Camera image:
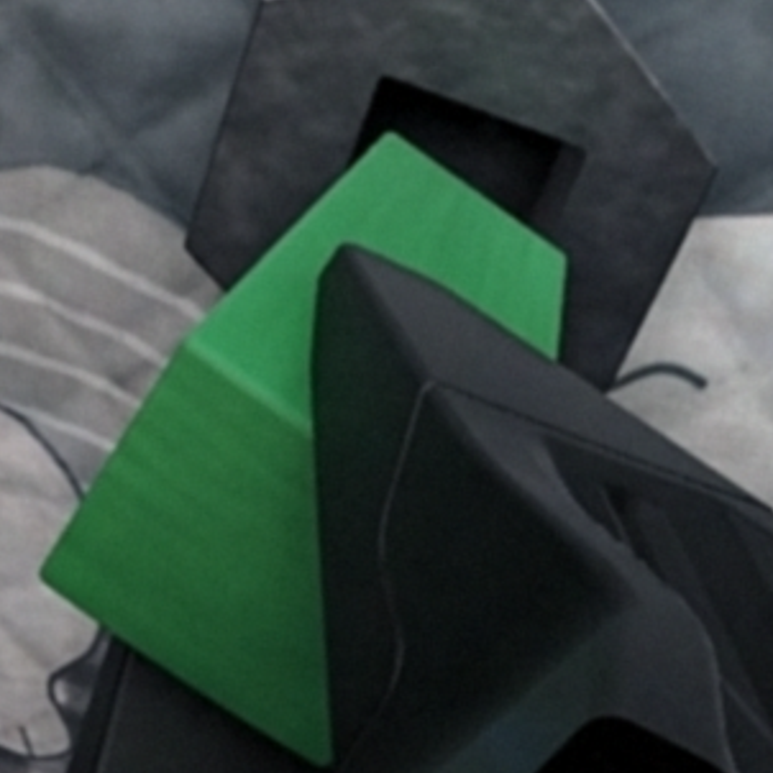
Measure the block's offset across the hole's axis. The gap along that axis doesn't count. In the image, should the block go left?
No

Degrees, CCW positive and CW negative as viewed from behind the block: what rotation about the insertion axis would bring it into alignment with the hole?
14°

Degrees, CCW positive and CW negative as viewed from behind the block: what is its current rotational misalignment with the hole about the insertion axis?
-14°

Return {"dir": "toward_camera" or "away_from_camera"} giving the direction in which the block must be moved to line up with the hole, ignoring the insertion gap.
{"dir": "toward_camera"}

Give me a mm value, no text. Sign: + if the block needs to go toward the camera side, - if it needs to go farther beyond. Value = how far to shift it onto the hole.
6.2

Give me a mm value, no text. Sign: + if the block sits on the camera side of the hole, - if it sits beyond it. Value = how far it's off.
-6.2

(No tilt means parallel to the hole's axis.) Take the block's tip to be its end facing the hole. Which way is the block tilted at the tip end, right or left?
Right

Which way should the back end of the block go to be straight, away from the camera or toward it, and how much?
Away from the camera, 4 degrees.

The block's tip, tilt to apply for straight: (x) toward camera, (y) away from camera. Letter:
x
